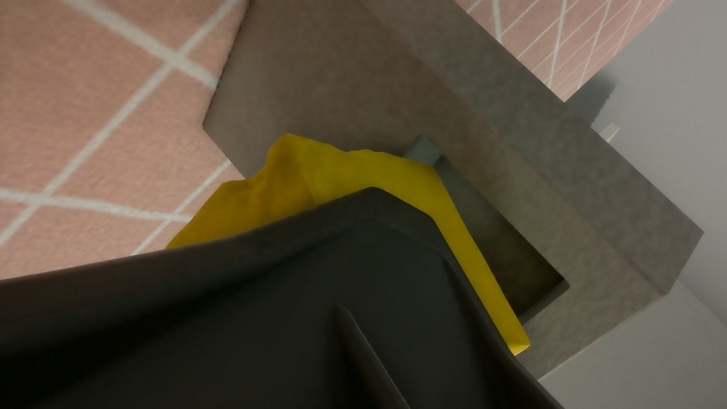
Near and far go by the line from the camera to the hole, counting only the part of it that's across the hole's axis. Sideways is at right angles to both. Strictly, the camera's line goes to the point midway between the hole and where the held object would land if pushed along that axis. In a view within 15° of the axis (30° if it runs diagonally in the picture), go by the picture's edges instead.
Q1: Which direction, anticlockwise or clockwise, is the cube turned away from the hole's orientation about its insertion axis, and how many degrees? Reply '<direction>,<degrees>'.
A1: clockwise,4
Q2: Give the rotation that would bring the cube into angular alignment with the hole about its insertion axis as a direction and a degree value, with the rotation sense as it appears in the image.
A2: anticlockwise 4 deg
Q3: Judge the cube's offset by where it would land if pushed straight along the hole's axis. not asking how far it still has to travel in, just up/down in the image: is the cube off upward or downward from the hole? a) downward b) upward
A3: a
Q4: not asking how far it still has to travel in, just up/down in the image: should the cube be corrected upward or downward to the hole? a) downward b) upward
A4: b
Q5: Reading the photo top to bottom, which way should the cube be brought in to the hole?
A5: Toward the top
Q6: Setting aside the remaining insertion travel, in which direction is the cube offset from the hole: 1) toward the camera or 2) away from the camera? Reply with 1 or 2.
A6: 2
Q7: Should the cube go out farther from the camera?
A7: No
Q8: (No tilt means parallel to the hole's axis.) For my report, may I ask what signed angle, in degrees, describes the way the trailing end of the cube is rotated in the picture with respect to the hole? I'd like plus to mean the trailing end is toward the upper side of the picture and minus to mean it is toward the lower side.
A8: +23°
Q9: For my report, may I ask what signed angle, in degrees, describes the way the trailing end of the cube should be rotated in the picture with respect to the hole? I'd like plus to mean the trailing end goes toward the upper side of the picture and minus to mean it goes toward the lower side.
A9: -23°
